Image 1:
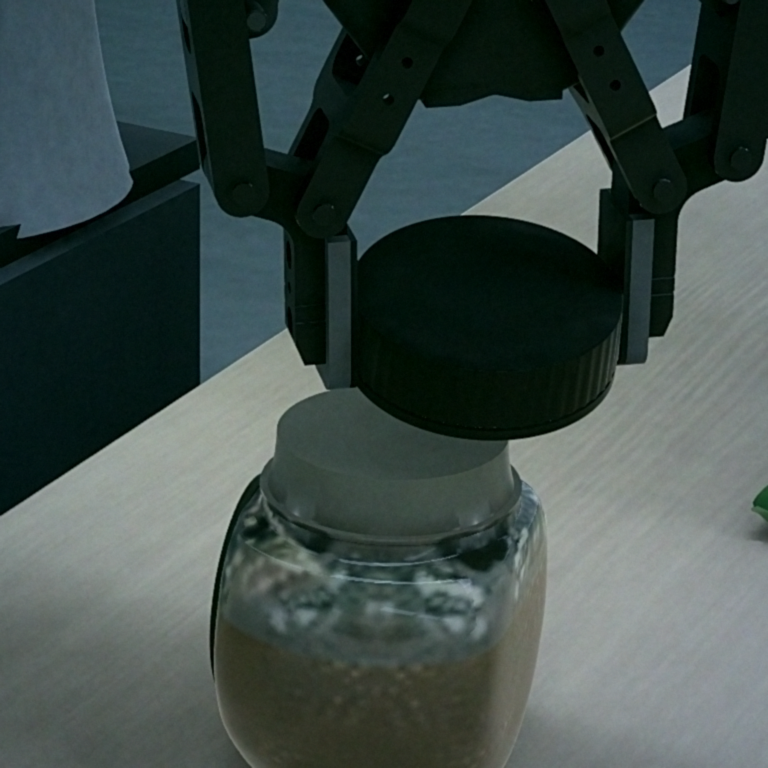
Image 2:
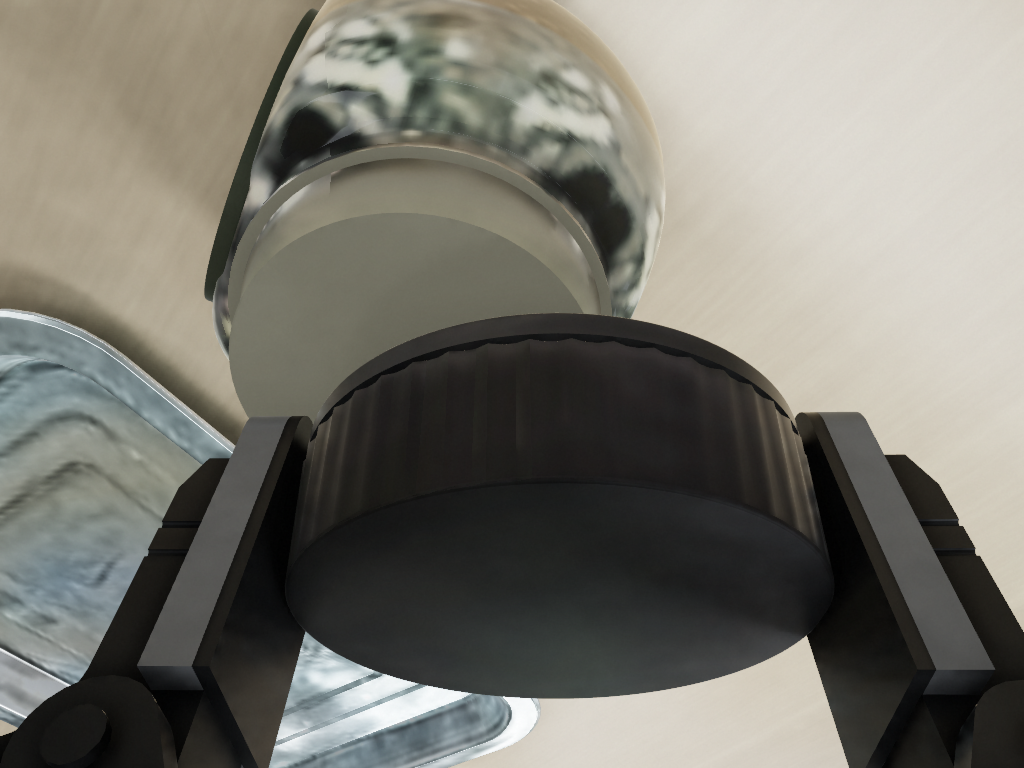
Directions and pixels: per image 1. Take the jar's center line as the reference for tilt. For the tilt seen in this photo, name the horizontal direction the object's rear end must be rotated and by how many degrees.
Left, 2°
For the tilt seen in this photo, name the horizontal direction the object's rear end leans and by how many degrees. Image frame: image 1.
Right, 2°
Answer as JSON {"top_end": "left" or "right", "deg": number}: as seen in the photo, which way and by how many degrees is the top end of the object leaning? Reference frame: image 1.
{"top_end": "right", "deg": 2}
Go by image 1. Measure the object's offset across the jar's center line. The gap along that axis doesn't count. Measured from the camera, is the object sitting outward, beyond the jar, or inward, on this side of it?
Outward
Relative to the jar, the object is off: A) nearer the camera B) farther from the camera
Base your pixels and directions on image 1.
B
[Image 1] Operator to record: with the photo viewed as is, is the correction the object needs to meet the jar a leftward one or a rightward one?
Leftward
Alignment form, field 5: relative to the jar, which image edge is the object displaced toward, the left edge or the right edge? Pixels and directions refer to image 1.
Right edge
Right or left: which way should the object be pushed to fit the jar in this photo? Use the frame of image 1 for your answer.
It should be pushed to the left.
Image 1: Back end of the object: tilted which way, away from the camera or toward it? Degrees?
Toward the camera, 14°
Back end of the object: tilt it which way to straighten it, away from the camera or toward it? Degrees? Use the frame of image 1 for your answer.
Away from the camera, 14°
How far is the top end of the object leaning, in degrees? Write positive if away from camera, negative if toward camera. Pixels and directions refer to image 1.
-14°
